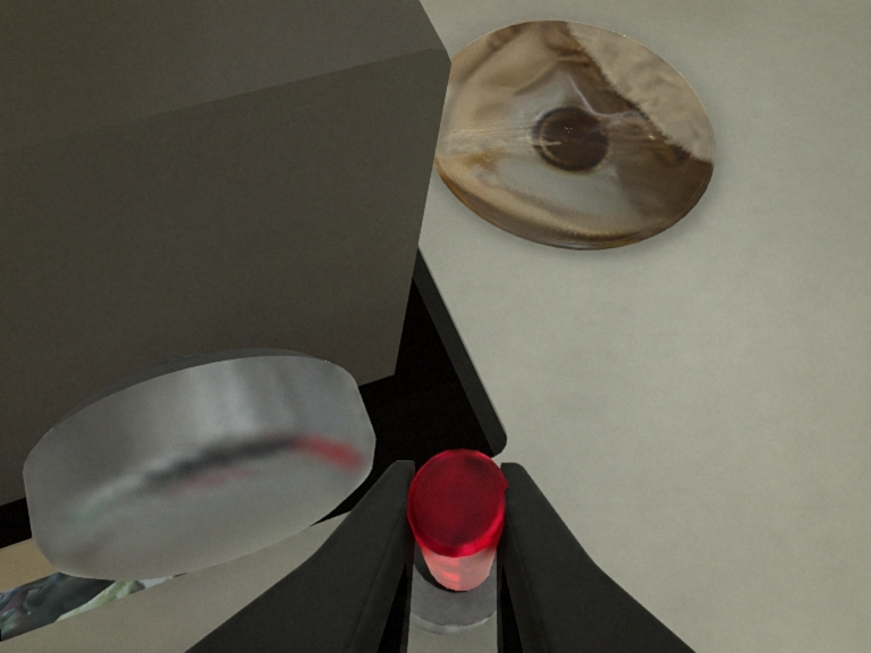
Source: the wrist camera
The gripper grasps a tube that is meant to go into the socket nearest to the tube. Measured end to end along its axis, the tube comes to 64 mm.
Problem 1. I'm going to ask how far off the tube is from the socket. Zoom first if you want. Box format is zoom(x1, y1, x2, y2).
zoom(360, 473, 540, 653)
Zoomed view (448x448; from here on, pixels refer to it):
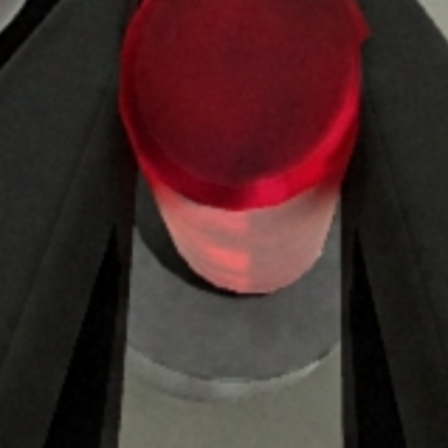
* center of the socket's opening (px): (232, 193)
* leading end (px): (247, 214)
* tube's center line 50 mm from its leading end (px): (209, 110)
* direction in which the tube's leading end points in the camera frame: [0.07, 0.41, 0.91]
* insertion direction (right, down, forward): [-0.06, 0.46, 0.89]
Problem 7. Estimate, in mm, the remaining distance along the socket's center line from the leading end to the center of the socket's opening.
Hard to tell from nearly end-on: roughly 0 to 14 mm. A look from the side would help.
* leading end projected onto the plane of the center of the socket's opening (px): (241, 229)
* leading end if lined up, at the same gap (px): (239, 178)
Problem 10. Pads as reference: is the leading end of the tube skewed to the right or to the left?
right
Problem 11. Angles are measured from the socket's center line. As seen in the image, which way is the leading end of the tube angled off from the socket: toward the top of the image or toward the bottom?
top
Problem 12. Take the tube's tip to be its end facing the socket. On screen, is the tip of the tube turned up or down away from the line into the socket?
up
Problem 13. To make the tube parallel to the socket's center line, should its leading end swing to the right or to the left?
left
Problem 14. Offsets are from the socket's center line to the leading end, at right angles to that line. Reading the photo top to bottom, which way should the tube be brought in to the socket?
Toward the top
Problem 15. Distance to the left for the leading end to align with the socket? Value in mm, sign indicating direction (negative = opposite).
0.7
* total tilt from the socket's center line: 8°
